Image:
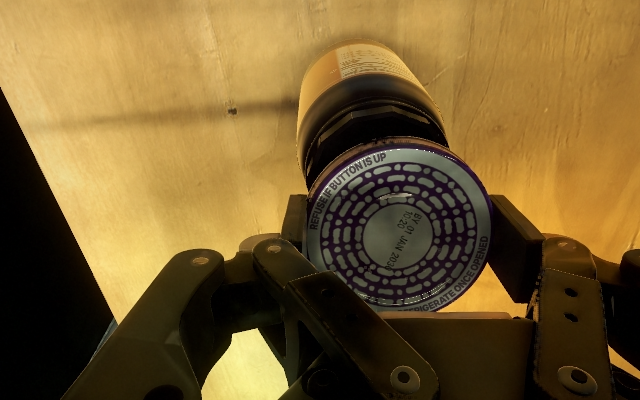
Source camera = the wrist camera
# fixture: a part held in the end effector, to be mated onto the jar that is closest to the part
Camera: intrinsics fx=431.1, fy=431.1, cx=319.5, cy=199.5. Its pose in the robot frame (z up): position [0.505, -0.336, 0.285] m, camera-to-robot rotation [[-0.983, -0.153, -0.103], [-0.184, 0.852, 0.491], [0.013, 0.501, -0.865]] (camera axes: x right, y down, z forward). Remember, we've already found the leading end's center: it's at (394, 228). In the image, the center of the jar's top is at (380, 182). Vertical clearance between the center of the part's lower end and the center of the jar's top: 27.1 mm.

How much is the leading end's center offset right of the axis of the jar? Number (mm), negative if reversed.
0.1

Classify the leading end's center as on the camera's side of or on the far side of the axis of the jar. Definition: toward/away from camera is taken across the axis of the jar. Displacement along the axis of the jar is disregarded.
Far side

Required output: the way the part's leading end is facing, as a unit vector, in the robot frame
[-0.05, 0.20, -0.98]

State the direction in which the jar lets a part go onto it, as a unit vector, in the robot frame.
[0.00, 0.00, -1.00]

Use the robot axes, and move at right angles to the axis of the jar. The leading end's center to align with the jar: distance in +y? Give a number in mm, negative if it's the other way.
-4.2

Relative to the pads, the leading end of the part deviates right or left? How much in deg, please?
0.5° right

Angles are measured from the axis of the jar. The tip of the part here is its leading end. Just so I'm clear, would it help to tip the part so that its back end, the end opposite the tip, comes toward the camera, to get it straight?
No

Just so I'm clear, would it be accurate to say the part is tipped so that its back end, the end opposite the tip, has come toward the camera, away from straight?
Yes
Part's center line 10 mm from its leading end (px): (398, 239)
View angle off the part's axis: 23.9°
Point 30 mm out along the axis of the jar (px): (391, 222)
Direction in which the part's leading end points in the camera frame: [0.00, -0.31, 0.95]
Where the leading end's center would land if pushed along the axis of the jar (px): (383, 191)
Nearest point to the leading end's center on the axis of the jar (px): (390, 217)
